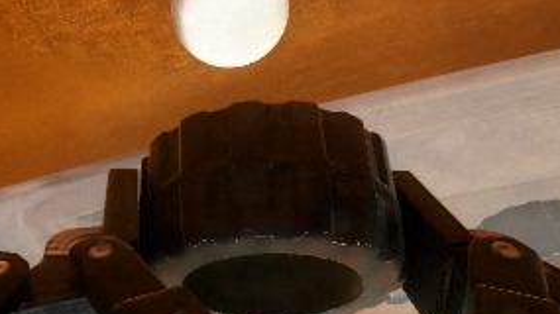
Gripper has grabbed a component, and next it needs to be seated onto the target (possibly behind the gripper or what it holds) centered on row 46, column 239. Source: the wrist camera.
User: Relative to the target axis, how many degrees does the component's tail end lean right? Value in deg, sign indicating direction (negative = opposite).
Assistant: -8
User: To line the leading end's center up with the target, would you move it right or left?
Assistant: right
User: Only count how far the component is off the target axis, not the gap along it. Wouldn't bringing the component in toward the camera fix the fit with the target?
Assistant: Yes
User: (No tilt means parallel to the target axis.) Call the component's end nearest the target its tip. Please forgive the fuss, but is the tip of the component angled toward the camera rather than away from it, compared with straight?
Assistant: Yes
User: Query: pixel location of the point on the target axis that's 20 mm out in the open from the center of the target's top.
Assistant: (251, 94)
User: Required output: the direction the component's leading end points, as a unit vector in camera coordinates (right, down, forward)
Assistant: [0.05, -0.81, 0.59]
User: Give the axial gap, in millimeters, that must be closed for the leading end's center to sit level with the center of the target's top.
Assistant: 42.6 mm
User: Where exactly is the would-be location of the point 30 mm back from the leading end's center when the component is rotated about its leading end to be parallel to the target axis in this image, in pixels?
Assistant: (288, 275)
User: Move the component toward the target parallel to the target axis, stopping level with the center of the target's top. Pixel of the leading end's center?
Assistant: (232, 56)
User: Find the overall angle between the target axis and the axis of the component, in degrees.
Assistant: 10 deg
